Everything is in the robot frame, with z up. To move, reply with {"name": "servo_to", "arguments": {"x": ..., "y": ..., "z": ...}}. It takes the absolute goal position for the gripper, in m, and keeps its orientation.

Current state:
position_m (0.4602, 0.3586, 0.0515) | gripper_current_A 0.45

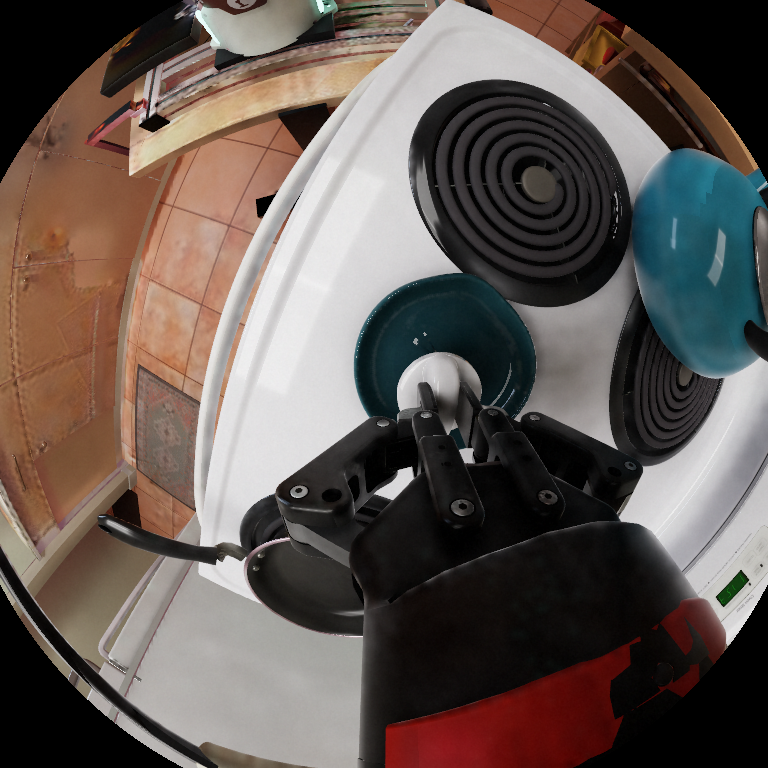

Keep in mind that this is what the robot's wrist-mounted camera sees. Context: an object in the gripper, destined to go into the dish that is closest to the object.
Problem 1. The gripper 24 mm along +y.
{"name": "servo_to", "arguments": {"x": 0.4602, "y": 0.3826, "z": 0.0515}}
